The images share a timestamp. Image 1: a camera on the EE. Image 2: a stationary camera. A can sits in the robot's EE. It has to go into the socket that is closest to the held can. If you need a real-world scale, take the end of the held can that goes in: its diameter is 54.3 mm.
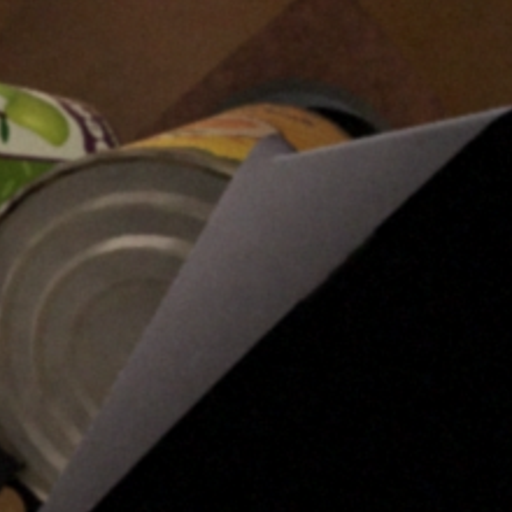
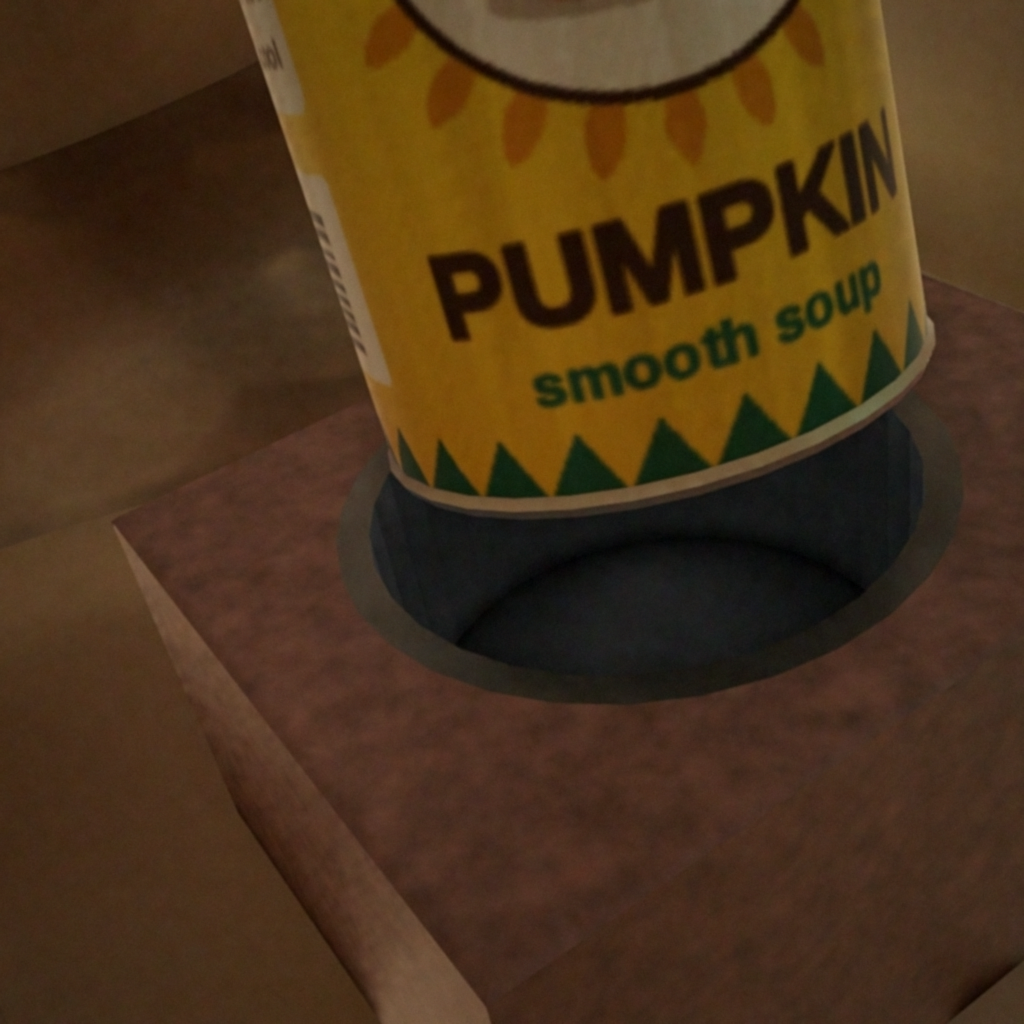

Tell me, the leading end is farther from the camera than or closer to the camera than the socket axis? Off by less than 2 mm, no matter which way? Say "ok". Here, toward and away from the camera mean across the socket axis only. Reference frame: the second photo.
farther
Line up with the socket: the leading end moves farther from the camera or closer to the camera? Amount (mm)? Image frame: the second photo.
closer, 3 mm
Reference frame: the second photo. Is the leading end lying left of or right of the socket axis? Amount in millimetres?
right, 3 mm
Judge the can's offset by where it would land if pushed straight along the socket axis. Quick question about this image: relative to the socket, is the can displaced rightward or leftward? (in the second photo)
It's displaced rightward.
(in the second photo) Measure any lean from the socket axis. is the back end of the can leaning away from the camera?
yes
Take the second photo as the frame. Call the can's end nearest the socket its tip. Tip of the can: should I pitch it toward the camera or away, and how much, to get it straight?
Away, 11°
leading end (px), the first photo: x=269, y=219
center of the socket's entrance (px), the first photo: x=290, y=206
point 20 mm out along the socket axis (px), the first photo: x=267, y=206
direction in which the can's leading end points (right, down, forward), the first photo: [0.33, -0.20, 0.92]
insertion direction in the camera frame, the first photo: [0.44, -0.01, 0.90]
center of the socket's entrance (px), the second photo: x=638, y=483
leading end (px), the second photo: x=652, y=390
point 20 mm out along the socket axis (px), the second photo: x=613, y=310
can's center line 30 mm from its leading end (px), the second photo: x=580, y=88
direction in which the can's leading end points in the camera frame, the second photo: [0.26, 0.88, 0.40]
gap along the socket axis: 9 mm
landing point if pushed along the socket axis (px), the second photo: x=662, y=463
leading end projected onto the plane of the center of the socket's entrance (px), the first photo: x=279, y=218
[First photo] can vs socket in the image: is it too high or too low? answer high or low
low
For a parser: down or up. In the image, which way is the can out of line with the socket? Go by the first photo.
down
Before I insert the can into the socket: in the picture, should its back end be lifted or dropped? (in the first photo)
Lifted
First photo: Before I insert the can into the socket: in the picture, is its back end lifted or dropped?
Dropped
